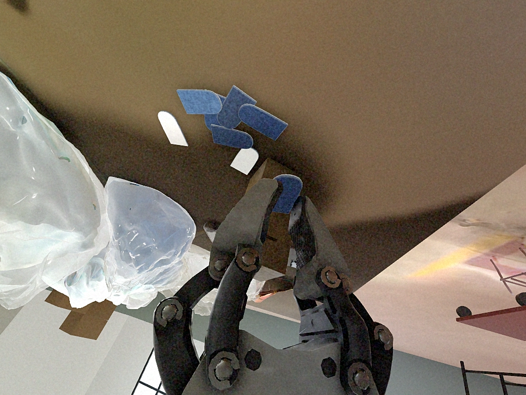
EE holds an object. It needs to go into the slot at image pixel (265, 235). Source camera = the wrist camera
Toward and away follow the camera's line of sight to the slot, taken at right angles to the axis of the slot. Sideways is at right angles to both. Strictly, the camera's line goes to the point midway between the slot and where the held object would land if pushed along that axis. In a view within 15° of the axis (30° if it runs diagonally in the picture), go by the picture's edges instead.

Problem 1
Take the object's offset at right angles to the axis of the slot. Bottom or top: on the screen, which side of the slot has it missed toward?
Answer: top

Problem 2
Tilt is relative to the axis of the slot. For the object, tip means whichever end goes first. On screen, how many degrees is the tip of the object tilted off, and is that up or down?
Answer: 14°, down

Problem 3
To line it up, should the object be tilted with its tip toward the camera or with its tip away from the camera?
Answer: Tilt it 7° with its tip toward the camera.

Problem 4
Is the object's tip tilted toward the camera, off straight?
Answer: No.

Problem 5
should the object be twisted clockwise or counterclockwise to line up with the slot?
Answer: clockwise
